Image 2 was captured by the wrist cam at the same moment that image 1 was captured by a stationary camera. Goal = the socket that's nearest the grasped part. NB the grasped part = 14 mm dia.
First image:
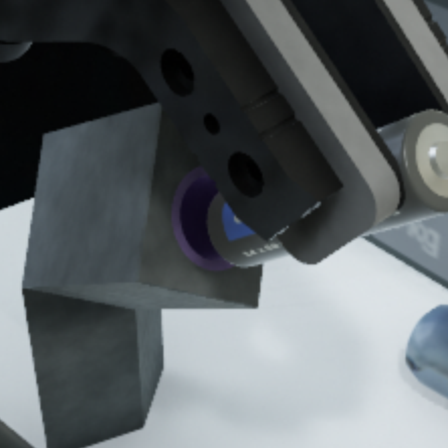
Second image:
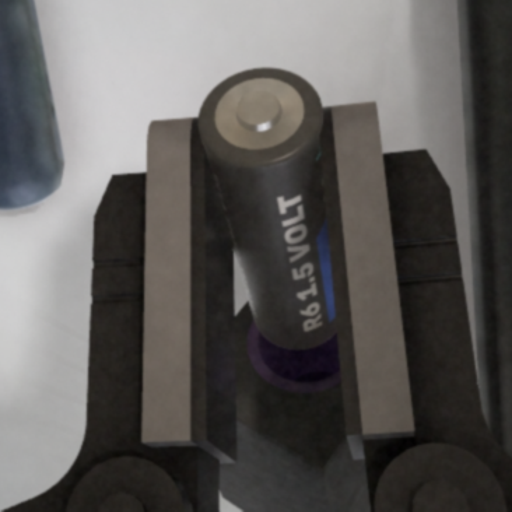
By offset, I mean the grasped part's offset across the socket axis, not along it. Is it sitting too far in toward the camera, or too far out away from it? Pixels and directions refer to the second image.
Too far out away from it

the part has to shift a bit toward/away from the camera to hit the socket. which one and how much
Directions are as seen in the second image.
toward, 2 mm

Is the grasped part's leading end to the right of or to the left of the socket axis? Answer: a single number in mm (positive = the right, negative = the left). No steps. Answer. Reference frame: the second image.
0

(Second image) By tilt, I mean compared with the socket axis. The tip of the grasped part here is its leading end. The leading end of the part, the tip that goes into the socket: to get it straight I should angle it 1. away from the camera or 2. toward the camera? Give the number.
2

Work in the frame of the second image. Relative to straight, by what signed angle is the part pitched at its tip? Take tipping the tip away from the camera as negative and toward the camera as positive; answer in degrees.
-8°
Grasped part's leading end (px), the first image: (239,227)
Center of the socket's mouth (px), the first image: (215,217)
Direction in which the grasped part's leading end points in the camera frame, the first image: [-0.60, 0.10, 0.79]
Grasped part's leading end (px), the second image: (299,309)
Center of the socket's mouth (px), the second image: (306,339)
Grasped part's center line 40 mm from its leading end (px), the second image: (268,156)
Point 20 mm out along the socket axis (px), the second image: (291,260)
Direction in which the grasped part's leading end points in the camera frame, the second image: [0.16, 0.56, 0.81]
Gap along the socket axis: 5 mm
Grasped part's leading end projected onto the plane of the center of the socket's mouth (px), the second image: (302,326)
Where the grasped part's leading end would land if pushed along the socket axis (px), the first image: (222,228)

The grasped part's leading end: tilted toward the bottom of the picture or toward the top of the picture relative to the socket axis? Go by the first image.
Down

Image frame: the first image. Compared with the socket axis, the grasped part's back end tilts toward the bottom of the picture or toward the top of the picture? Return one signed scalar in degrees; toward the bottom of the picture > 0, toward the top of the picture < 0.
-7
